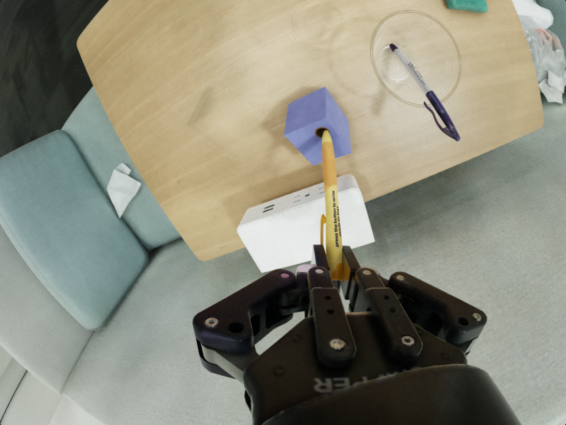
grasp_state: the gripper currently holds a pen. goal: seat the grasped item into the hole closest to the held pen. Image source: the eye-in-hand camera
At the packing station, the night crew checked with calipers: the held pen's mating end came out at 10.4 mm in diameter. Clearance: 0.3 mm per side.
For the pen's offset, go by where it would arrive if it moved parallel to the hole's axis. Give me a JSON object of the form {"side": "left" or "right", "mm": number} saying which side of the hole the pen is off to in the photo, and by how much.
{"side": "right", "mm": 3.4}

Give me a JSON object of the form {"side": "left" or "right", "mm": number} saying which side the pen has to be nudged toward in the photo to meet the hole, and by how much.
{"side": "left", "mm": 3.4}

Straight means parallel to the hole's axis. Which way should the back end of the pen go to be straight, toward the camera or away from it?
Toward the camera, by 3°.

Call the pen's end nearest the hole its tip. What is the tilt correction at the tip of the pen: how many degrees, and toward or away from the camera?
3° away from the camera

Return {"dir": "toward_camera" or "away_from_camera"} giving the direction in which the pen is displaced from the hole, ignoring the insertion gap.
{"dir": "toward_camera"}

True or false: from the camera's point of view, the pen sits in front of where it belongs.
True

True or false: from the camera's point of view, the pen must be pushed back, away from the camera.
True

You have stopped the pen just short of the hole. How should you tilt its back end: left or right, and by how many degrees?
Left, 4°

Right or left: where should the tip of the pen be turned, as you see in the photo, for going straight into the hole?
right

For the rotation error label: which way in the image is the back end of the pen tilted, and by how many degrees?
Right, 4°
